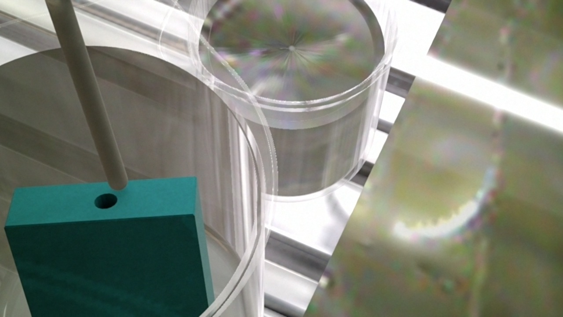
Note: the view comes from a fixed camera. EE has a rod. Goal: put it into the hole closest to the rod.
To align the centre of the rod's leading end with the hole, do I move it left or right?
left

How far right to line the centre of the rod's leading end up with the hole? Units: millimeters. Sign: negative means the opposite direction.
-4.4

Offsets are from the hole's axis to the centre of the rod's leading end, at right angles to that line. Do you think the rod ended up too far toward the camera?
No

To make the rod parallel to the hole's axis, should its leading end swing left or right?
left

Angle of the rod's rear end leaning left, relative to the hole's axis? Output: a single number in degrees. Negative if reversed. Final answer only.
+4

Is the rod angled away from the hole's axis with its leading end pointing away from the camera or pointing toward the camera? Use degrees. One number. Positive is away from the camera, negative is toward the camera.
+12
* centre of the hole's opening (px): [105, 201]
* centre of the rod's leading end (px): [119, 186]
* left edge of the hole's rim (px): [94, 203]
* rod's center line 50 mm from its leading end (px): [76, 56]
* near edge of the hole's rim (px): [107, 208]
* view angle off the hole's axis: 50°
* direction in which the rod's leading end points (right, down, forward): [0.08, 0.62, 0.78]
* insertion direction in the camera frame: [0.06, 0.78, 0.63]
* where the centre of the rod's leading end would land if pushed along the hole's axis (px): [120, 190]
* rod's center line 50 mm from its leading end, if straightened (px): [86, 26]
